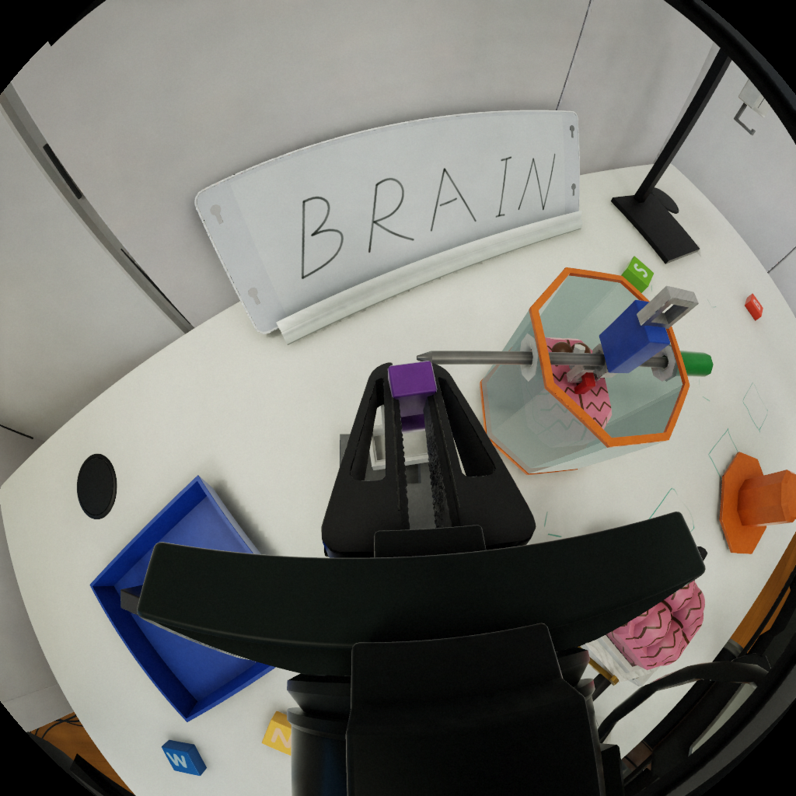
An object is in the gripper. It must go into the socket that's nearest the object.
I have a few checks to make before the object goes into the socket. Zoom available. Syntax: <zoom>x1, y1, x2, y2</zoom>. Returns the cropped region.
<zoom>330, 370, 500, 540</zoom>
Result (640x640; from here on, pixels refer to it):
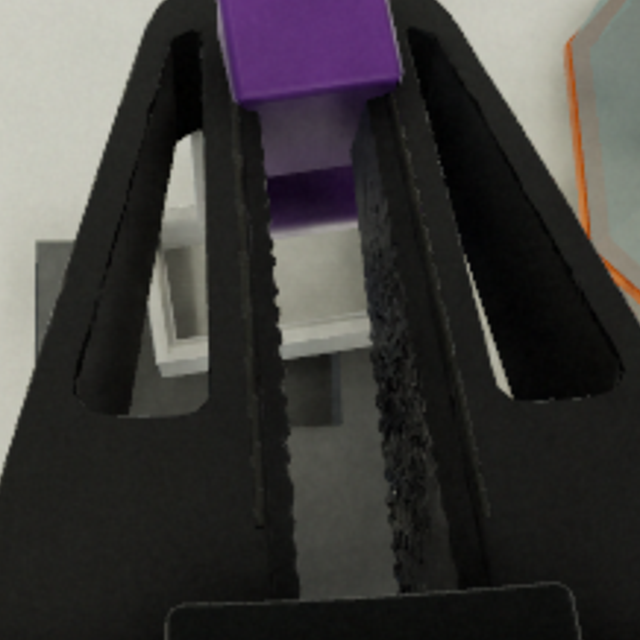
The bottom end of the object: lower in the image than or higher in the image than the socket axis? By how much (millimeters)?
8.9 mm higher
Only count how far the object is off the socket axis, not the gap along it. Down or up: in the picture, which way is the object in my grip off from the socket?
up
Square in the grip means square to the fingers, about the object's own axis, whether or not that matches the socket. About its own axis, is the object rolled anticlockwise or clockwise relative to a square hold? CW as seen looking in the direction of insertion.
Anticlockwise
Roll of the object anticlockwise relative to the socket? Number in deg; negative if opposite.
7
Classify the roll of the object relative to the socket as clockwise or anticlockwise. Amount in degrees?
7° anticlockwise
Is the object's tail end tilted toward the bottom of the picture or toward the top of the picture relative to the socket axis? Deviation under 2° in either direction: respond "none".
none
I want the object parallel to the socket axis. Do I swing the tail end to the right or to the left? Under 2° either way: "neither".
neither
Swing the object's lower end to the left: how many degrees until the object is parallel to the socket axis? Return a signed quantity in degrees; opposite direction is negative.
0
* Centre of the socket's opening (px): (215, 350)
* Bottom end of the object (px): (270, 289)
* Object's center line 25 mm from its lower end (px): (275, 254)
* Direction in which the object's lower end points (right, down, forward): [-0.02, 0.34, 0.94]
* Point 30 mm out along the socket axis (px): (214, 321)
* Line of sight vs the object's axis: 12°
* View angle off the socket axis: 8°
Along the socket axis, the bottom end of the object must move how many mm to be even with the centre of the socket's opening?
Unclear when looking along the axis: roughly 0 to 15 mm. A side view would help.
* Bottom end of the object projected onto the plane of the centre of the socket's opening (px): (268, 297)
